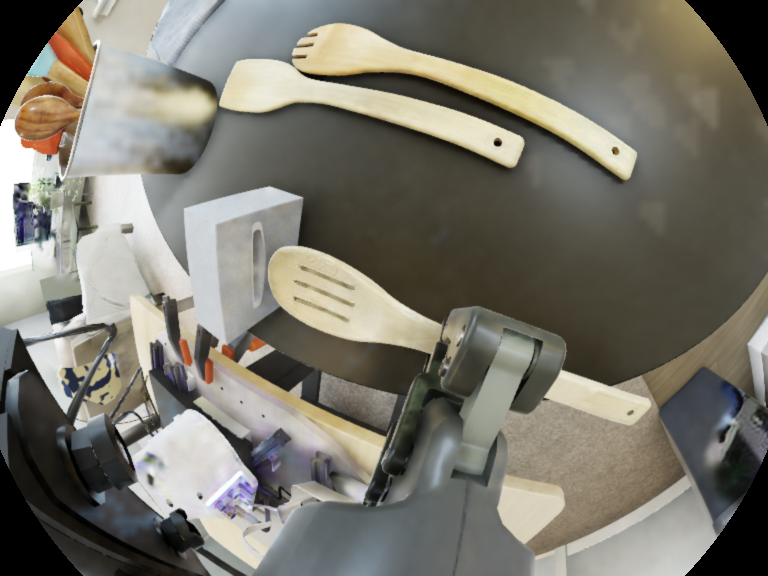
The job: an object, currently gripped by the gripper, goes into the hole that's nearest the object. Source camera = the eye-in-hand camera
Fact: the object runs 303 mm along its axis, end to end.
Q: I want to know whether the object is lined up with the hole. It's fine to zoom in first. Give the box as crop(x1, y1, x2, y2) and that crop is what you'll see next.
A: crop(200, 190, 450, 440)
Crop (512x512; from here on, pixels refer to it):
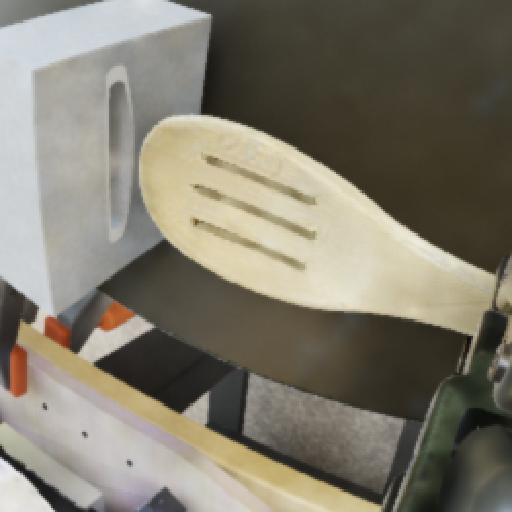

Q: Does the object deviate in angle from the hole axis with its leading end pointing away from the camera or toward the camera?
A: Toward

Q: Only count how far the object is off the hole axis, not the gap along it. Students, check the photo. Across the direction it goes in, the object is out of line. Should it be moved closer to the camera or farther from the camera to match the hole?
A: Closer

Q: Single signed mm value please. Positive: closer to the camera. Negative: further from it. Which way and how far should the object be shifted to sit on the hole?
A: 4.5

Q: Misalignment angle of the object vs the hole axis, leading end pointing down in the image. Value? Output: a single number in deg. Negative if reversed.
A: 3

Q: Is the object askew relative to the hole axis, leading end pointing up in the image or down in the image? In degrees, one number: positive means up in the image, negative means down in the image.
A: -3
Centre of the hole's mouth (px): [120, 157]
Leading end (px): [140, 165]
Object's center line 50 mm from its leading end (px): [263, 218]
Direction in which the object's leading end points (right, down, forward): [-0.92, -0.36, 0.17]
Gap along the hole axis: 6.0 mm
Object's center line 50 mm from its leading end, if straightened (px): [257, 225]
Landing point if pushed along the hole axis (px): [128, 158]
